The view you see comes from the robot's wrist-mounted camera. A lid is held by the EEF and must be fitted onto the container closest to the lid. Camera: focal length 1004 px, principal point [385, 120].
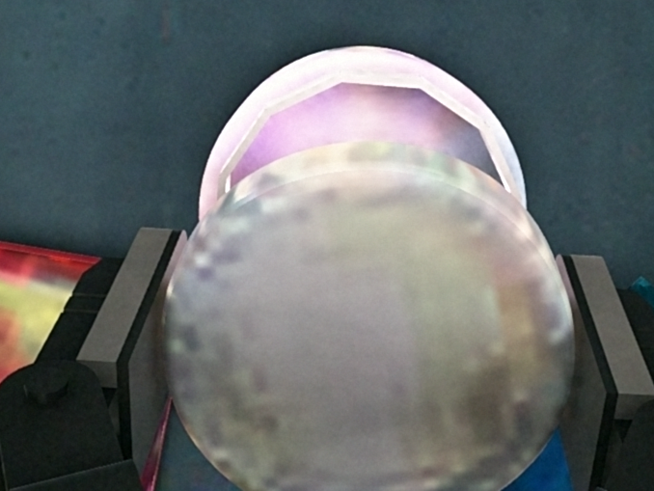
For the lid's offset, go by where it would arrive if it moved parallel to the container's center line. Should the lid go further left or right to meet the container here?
right
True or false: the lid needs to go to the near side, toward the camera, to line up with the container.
True
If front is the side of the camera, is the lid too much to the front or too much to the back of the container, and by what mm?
Too much to the back, 8.5 mm.
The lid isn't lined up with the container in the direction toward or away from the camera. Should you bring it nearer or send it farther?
Nearer
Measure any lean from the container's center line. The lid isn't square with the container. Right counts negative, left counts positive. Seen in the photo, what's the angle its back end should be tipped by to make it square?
-5°
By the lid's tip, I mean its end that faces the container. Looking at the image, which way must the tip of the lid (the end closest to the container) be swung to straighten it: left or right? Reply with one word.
left
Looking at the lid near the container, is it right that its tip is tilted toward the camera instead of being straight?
Yes
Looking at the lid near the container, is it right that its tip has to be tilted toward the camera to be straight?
No
